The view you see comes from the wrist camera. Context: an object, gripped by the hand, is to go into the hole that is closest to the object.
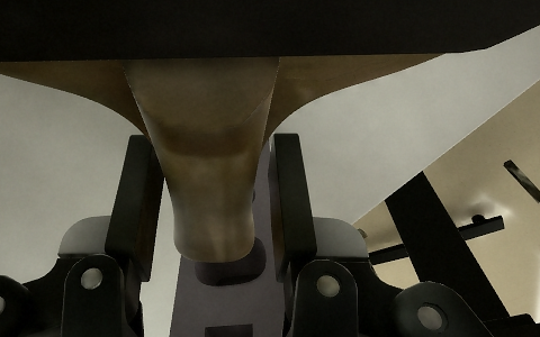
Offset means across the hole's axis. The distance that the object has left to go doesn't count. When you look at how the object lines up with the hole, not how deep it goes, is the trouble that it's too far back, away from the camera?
No

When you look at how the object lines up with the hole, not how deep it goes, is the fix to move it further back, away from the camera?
Yes

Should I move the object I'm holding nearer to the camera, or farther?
I should move it farther.

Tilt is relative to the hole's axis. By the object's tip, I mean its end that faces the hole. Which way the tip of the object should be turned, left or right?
It should be turned to the right.

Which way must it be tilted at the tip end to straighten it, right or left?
right

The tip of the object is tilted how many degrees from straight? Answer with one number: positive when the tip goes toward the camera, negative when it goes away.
-23.9°

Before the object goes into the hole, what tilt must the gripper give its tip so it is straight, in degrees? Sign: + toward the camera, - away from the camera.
+23.9°

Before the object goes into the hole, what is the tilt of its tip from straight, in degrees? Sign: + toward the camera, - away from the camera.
-23.9°
